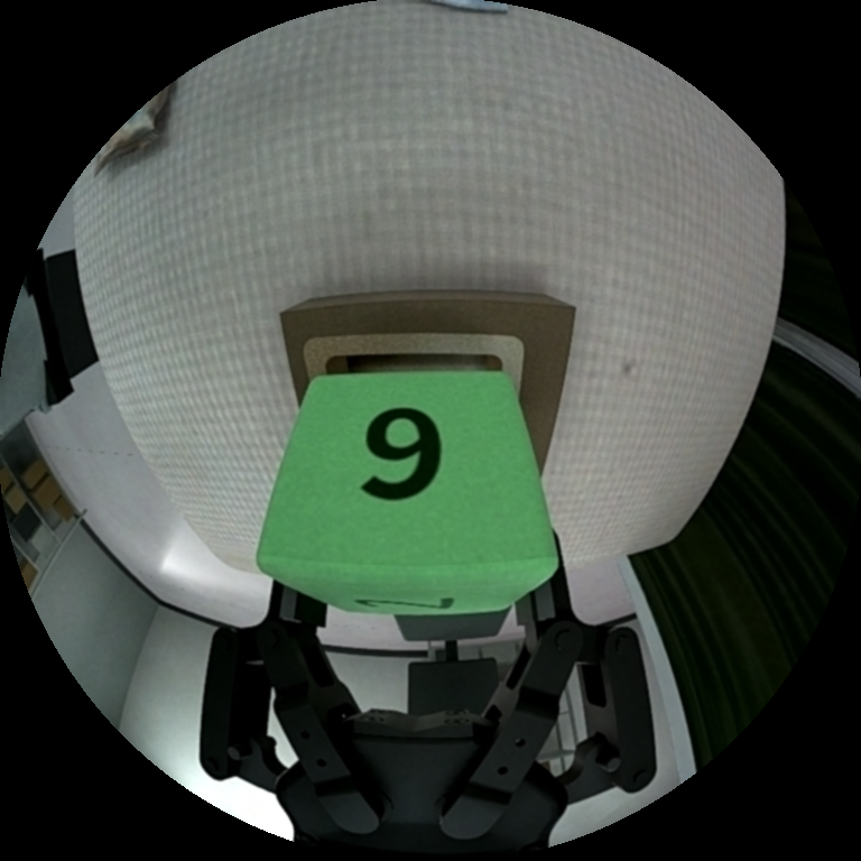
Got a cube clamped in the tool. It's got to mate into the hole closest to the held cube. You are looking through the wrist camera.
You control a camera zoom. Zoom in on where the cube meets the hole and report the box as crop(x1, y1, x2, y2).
crop(250, 250, 660, 660)
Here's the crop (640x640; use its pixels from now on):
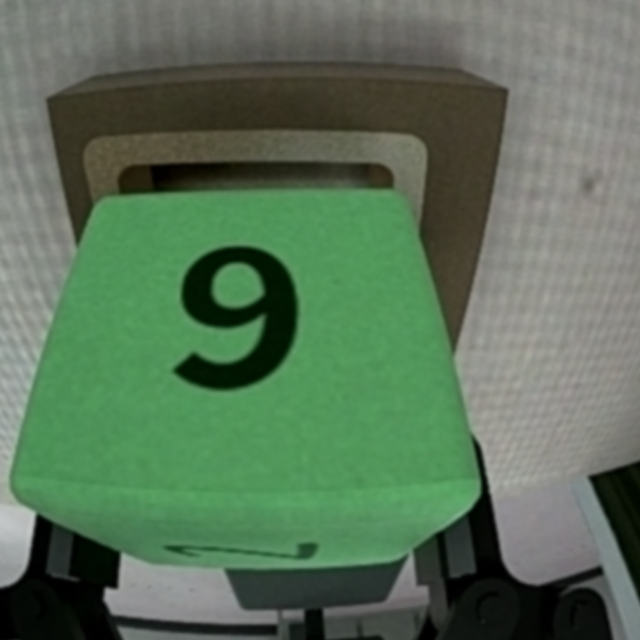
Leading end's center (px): (259, 285)
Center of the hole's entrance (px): (261, 278)
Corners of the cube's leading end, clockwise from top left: (97, 194), (409, 180), (374, 348), (161, 354)
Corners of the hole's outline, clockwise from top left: (115, 166), (400, 158), (374, 364), (157, 368)
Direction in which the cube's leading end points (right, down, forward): [-0.02, -0.76, 0.65]
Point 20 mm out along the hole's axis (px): (259, 318)
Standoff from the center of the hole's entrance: 1.20 cm
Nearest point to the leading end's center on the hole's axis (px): (260, 301)
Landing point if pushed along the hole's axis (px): (260, 262)
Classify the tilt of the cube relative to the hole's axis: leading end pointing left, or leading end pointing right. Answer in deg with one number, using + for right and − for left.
-0.7
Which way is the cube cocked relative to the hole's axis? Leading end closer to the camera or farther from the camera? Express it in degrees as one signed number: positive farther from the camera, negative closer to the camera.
-15.7
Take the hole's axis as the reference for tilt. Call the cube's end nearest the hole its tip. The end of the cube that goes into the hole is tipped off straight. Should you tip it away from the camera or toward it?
away
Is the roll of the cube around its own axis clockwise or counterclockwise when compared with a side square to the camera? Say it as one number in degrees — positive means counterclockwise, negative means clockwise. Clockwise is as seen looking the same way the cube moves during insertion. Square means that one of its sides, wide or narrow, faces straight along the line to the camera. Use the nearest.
4.5
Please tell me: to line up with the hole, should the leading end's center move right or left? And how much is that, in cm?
Right, 0.03 cm
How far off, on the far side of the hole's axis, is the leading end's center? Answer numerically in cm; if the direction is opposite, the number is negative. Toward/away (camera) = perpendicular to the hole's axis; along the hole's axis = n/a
-0.55
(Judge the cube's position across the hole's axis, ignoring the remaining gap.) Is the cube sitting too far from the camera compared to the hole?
No
